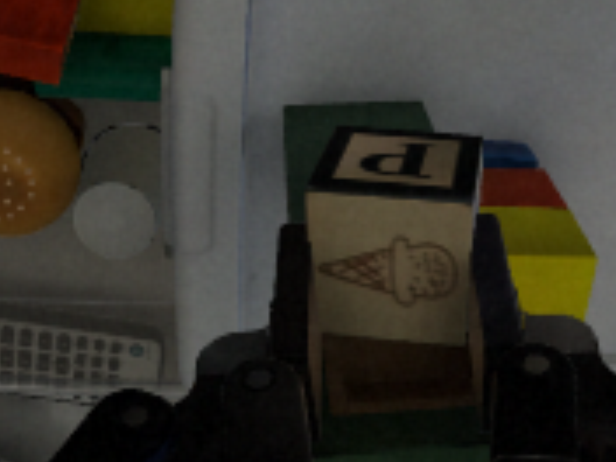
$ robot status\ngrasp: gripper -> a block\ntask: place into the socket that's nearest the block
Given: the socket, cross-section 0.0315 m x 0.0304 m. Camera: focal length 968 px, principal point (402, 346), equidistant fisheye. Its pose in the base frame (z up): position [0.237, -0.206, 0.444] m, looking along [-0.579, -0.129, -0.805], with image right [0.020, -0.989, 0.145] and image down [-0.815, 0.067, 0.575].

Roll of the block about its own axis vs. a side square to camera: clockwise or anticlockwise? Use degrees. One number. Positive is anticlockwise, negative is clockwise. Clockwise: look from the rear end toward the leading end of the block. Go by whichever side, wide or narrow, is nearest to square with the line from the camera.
-8
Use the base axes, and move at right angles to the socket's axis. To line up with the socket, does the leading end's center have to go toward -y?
yes
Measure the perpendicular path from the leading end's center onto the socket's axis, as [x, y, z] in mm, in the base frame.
[0.0, -4.0, 0.4]
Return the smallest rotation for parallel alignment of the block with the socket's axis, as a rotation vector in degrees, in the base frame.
[0, 0, 0]
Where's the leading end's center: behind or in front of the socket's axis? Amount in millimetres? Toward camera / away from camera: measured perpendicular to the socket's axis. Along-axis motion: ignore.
0 mm
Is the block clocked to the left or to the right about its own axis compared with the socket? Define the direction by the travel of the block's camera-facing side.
left
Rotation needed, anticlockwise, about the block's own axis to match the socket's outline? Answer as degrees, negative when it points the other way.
16
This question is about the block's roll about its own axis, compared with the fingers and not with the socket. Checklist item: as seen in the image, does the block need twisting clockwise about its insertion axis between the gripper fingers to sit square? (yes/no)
No
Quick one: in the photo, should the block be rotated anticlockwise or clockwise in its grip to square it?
It should be rotated anticlockwise in its grip.
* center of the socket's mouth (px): (415, 353)
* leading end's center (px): (397, 300)
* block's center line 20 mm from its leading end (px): (399, 211)
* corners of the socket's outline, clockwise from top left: (334, 317), (476, 309), (506, 393), (346, 404)
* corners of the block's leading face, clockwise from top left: (338, 258), (476, 271), (464, 349), (309, 333)
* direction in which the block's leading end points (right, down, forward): [-0.02, 0.81, 0.58]
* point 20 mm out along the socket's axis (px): (418, 270)
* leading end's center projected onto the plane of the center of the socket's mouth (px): (396, 353)
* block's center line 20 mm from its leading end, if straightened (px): (399, 211)
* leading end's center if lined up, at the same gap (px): (417, 300)
